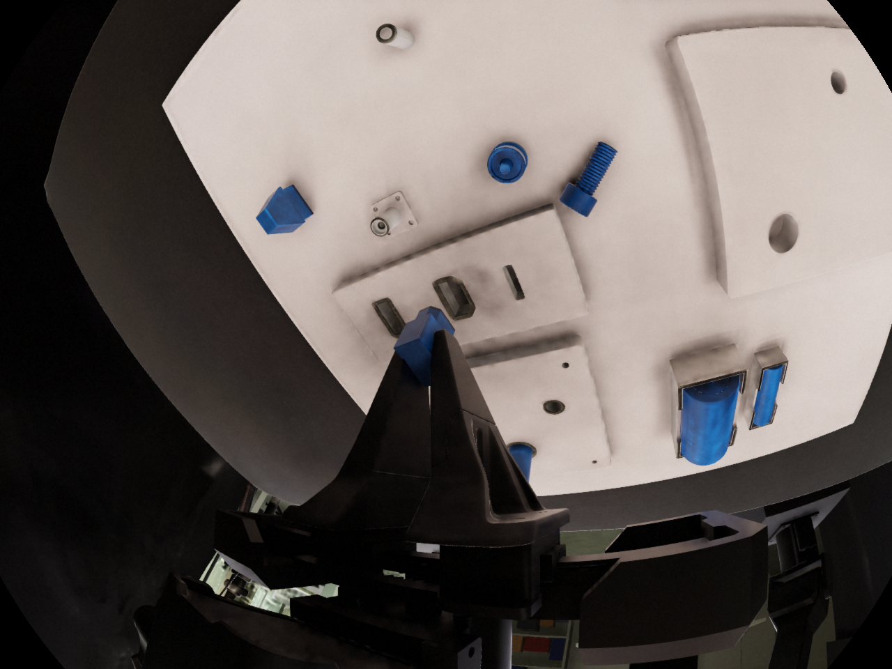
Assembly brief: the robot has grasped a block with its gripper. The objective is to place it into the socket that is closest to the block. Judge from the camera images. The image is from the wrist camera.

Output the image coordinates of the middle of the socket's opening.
(455, 298)

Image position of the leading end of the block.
(439, 323)

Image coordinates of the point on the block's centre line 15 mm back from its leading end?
(429, 346)

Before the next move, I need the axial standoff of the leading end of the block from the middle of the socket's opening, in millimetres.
19

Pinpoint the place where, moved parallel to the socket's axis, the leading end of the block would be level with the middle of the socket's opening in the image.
(450, 299)

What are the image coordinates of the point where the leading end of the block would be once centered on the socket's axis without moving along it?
(445, 322)

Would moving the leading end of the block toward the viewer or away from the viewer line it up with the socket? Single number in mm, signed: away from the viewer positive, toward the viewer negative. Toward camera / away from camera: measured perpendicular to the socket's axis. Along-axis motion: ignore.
-2

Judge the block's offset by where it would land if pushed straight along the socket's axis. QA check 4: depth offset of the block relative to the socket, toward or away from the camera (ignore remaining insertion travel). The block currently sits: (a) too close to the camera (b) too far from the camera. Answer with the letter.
b

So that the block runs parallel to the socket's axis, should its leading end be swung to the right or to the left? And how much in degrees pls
1 deg right
